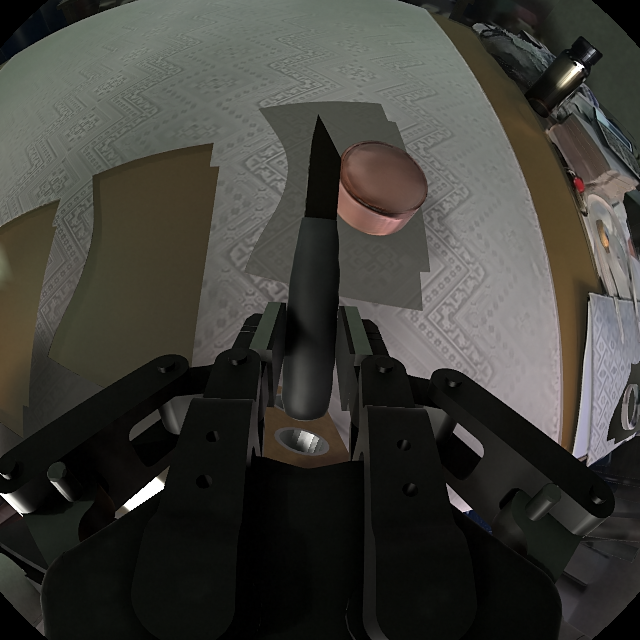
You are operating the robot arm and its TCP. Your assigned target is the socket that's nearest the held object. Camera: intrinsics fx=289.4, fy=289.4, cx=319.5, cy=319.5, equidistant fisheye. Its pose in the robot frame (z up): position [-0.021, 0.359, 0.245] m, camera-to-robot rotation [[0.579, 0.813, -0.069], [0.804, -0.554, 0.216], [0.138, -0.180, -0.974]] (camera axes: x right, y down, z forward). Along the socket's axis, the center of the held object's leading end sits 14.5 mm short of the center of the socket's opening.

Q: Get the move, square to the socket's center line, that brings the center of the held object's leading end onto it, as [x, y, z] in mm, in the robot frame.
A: [2.1, 2.7, -1.9]
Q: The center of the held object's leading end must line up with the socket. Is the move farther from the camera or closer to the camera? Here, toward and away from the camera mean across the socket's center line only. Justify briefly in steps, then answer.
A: Leading end at (304, 417), socket at (302, 440)
Gap along the axis ≈ 14.5 mm
Pushed straight in, it lands at (295, 441)
Its miss has a component of 3.0 px closer to the camera
Scale that way ≈ 1.15 px/mm
Offset = 3.0 / 1.15 = 2.6 mm
Answer: farther
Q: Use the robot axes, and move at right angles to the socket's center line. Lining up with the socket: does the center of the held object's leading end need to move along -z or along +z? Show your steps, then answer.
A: Move right ≈ 2.9 mm, along [0.82, 0.56, 0.14]
Move farther from the camera ≈ 2.6 mm, along [-0.11, 0.40, -0.91]
z: 2.9 × 0.14 + 2.6 × -0.91 = -2.0 mm
Answer: -z
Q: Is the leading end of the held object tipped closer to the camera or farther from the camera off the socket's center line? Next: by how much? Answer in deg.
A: farther, 2 degrees
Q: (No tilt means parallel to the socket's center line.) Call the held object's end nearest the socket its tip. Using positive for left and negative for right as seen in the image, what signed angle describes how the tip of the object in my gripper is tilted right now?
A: -13°
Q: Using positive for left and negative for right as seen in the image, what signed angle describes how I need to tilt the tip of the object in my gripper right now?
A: 13°
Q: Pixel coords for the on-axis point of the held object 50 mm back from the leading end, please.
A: (314, 309)
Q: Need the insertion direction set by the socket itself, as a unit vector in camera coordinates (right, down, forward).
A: [-0.31, 0.93, 0.18]
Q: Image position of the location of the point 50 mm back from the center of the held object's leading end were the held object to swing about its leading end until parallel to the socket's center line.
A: (341, 314)
